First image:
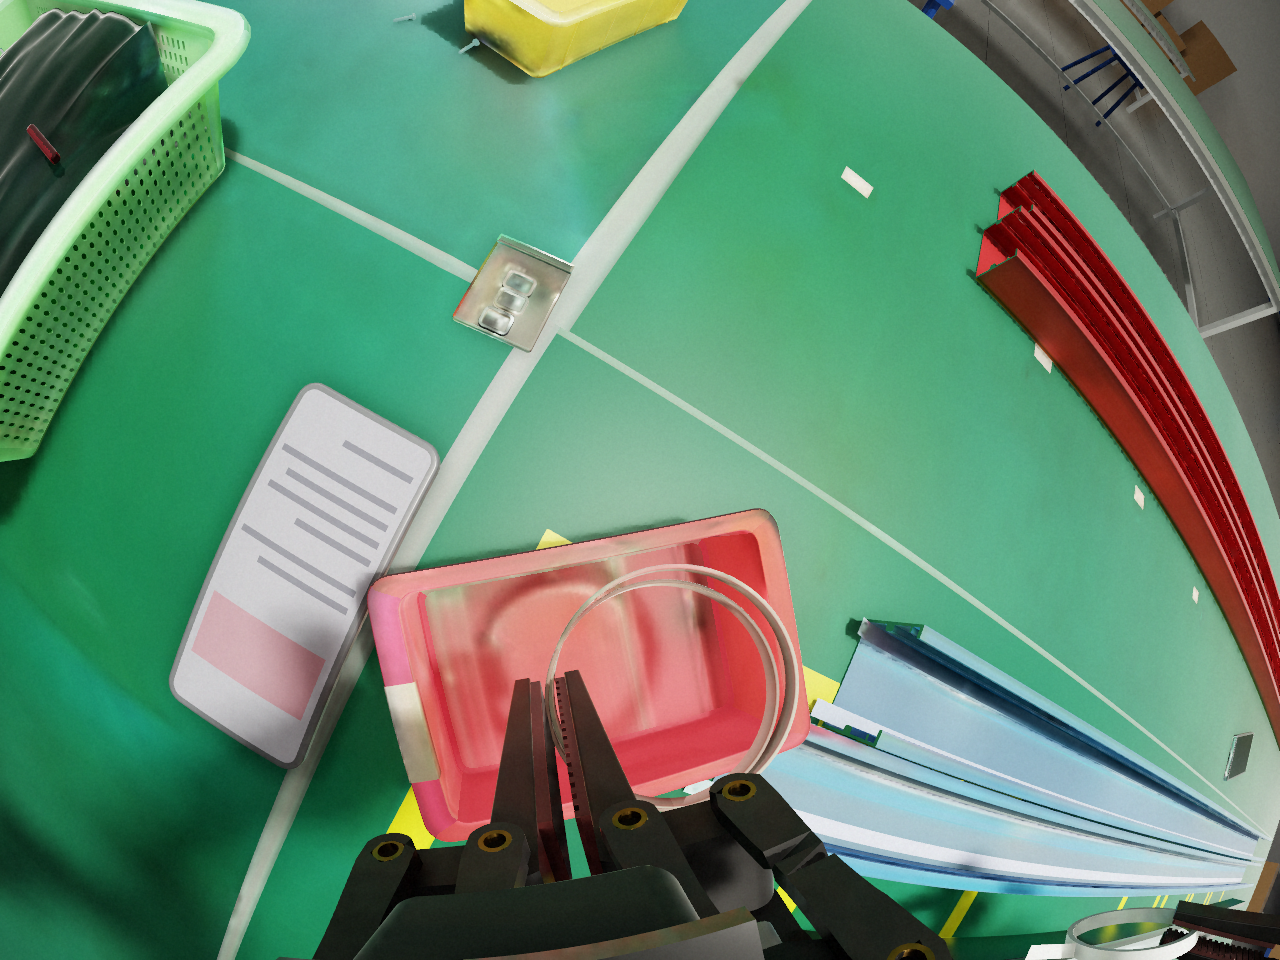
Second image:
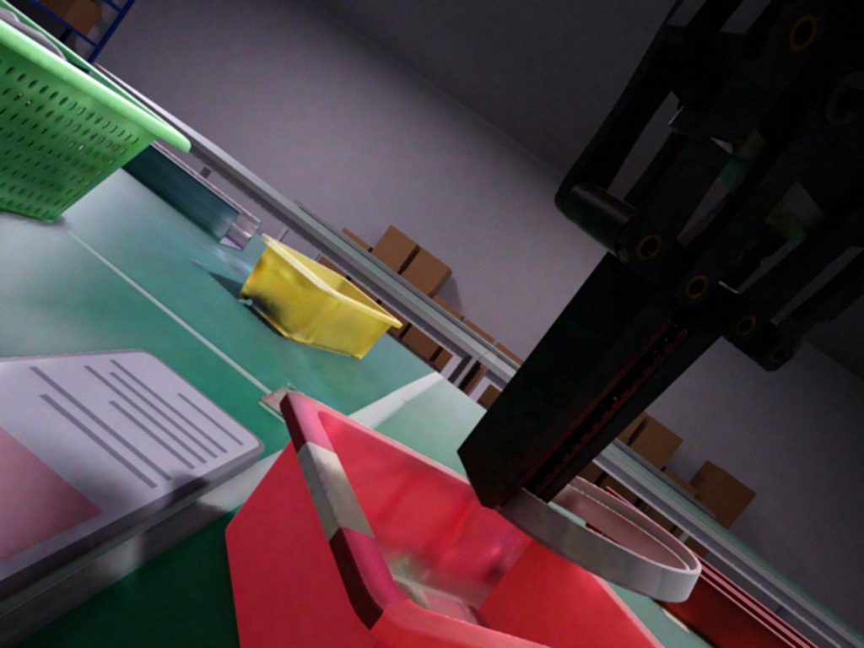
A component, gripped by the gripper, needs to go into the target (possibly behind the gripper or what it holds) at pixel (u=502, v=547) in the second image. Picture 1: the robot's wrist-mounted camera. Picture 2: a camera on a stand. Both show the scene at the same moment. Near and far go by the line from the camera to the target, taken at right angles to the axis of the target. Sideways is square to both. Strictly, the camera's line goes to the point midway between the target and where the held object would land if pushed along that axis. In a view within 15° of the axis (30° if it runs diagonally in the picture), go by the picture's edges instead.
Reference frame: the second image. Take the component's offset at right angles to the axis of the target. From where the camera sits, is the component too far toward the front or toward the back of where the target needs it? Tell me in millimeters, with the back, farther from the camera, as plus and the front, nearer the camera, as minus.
+8.5 mm
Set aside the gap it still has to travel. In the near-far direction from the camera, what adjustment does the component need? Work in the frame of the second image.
Move it nearer the camera.
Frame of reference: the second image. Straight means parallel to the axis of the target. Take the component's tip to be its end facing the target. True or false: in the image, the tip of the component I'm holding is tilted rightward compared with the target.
True
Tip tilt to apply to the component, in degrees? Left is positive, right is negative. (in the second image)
+11°
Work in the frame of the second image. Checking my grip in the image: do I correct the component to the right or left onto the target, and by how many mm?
Left, 12.1 mm
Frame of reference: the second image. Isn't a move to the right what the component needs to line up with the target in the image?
No
